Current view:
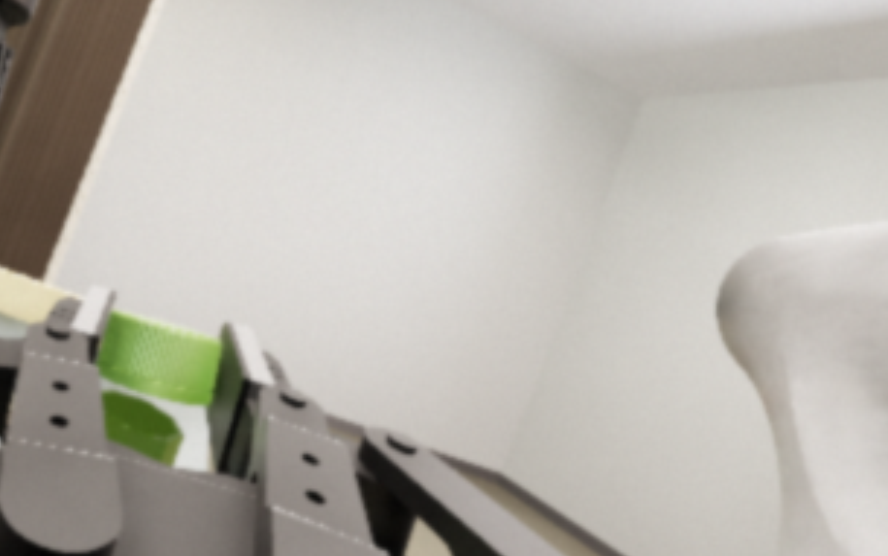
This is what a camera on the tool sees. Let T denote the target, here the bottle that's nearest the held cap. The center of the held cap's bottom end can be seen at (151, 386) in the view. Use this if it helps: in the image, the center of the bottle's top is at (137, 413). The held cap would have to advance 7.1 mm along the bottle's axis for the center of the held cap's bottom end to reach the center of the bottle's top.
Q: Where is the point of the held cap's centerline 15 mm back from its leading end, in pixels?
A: (166, 327)
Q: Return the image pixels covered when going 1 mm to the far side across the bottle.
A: 1.4
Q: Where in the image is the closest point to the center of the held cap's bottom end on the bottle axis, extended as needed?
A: (148, 387)
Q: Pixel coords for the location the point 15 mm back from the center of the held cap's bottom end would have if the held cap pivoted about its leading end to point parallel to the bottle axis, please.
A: (173, 331)
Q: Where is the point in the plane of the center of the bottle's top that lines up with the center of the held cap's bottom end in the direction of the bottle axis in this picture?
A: (141, 412)
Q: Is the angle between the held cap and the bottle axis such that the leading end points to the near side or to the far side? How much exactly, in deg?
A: near side, 8°
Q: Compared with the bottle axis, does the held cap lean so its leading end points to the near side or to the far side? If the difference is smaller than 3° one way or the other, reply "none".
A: near side
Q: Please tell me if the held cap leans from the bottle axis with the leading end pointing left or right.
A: right
